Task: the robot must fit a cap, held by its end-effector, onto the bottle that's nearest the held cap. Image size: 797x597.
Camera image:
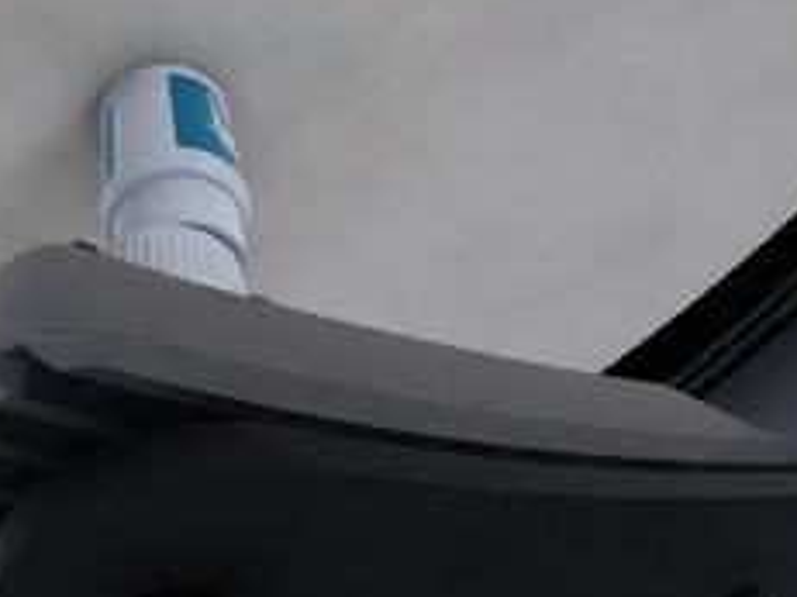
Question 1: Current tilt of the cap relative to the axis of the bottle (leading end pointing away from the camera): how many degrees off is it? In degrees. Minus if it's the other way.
+3

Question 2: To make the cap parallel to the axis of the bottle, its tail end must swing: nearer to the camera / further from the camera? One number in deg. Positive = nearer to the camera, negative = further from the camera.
-3

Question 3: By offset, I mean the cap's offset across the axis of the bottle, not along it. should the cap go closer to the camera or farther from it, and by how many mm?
closer to the camera, 2.0 mm

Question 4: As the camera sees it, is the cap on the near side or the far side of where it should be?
the far side

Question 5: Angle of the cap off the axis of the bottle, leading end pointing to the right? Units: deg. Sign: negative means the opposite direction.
0

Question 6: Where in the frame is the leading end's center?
(164, 285)

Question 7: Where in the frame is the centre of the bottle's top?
(181, 272)

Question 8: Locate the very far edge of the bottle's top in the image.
(186, 318)

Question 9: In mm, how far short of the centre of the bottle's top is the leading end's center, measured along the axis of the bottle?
1.4 mm

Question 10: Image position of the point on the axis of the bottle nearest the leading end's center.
(182, 276)

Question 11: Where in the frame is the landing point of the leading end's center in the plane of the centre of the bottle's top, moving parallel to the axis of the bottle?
(164, 281)

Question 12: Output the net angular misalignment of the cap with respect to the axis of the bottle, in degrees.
3

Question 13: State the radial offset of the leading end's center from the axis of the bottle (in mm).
4.7
